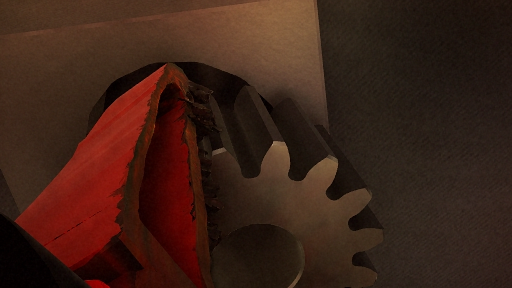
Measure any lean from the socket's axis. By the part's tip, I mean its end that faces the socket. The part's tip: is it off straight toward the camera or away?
Away, by 9.3°.
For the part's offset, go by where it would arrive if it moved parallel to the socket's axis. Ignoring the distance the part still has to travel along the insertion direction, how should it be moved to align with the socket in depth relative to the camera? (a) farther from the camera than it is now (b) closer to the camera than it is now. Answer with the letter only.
a
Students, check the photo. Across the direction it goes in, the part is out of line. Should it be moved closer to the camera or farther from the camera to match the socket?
Farther
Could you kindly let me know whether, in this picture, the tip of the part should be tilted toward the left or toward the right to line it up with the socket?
The tip should be tilted toward the right.
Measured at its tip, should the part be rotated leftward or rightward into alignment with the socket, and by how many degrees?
Rightward, 11.3°
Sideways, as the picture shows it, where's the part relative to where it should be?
Too far right
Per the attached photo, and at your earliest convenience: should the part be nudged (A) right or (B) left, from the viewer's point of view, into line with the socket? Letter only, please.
B
